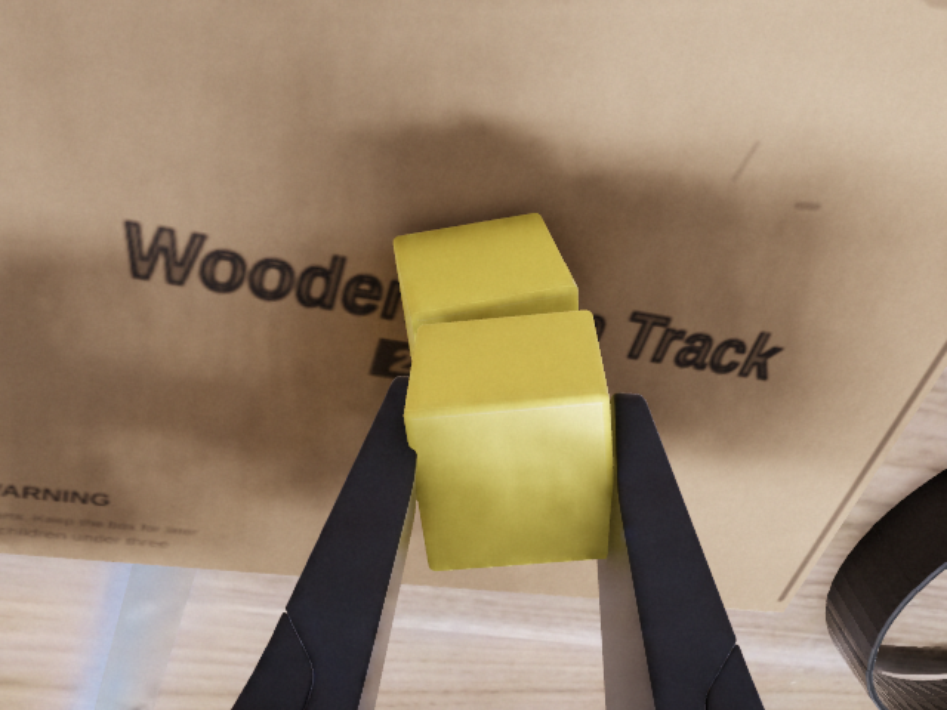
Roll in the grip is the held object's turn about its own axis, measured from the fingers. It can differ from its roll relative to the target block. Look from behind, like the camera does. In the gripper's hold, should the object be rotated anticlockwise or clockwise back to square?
It should be rotated clockwise by 11 degrees.
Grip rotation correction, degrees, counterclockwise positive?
-11°
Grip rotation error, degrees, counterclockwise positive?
+11°
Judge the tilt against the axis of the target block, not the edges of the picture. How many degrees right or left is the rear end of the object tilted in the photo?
9° left.
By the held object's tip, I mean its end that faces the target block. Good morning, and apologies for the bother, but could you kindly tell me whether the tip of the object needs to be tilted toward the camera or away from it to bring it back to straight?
Toward
